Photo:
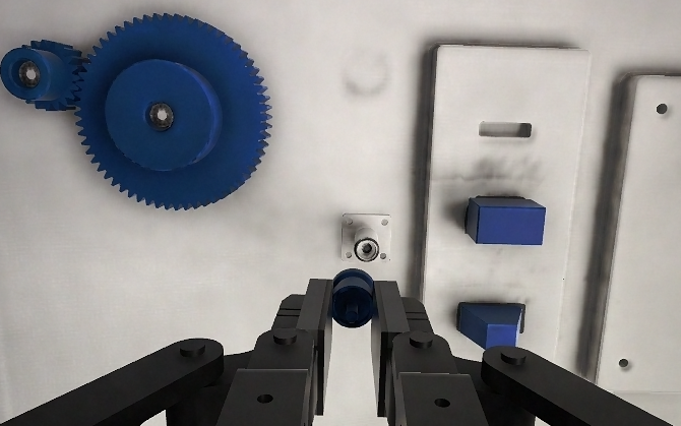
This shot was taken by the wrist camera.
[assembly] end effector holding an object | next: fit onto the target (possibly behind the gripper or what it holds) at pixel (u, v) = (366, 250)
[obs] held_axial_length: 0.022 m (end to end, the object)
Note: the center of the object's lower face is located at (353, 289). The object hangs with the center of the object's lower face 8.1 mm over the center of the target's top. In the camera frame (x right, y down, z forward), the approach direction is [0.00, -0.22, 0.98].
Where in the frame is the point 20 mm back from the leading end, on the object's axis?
(351, 314)
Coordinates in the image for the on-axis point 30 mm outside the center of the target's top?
(368, 279)
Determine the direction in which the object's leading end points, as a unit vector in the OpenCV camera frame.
[0.00, -0.23, 0.97]
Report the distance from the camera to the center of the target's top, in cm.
17.4 cm
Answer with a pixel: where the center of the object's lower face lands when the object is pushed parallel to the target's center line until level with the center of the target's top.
(353, 281)
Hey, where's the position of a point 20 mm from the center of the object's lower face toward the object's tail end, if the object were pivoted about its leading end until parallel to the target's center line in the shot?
(352, 313)
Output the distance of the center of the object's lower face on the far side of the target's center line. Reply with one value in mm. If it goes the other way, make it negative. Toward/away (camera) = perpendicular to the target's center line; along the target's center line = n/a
10.7
